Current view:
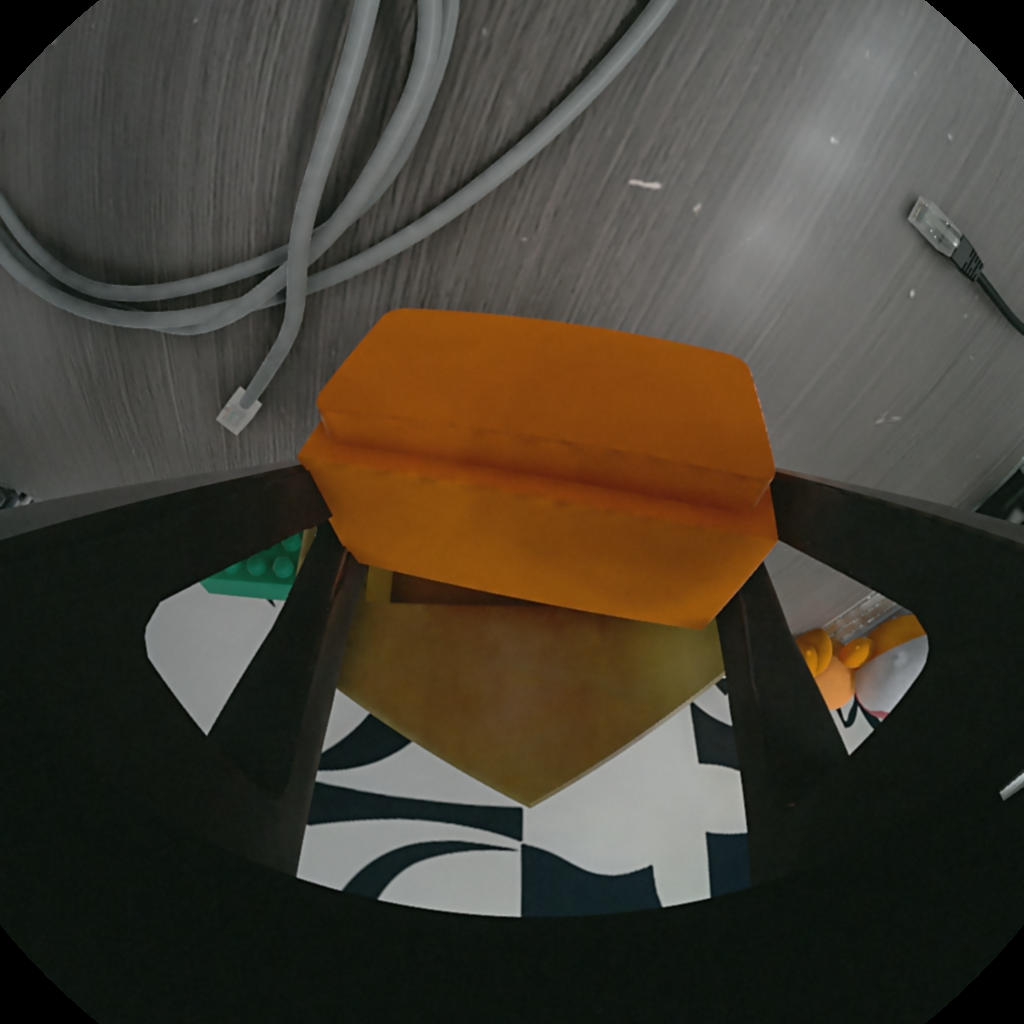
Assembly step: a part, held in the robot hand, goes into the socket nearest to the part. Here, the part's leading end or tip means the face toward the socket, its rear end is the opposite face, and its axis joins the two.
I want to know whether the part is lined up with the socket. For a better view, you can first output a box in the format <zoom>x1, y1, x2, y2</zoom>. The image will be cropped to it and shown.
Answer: <zoom>270, 140, 850, 720</zoom>
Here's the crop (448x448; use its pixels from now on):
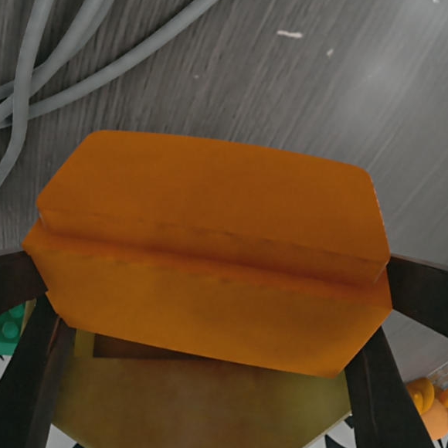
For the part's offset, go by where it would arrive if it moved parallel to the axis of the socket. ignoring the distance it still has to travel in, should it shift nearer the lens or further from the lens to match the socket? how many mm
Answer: further from the lens, 3.9 mm
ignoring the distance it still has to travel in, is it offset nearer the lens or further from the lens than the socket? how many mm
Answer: nearer the lens, 3.9 mm
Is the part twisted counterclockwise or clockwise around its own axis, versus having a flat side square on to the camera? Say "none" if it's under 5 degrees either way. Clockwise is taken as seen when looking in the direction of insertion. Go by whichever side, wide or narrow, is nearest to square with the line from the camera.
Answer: Clockwise
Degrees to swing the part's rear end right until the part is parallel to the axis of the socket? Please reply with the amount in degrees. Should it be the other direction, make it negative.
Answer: 3
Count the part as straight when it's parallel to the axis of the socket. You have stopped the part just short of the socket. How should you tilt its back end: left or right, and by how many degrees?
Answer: Right, 3°
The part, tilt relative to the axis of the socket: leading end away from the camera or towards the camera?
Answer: Towards
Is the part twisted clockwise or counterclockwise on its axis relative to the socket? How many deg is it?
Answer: Clockwise, 13 degrees
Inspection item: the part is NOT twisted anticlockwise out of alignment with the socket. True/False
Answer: True
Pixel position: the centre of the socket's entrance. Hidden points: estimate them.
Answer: x=198, y=296
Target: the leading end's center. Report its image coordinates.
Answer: x=207, y=294
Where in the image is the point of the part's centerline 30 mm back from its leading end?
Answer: x=215, y=197
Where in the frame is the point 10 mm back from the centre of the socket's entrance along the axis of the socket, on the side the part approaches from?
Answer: x=200, y=280
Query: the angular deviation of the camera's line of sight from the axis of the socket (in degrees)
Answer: 25 degrees
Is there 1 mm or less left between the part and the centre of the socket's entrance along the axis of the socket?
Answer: No
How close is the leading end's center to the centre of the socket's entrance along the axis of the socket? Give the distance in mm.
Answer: 10.8 mm
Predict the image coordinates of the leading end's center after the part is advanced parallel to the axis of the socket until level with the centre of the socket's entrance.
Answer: x=204, y=311
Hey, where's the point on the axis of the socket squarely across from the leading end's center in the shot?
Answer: x=200, y=278
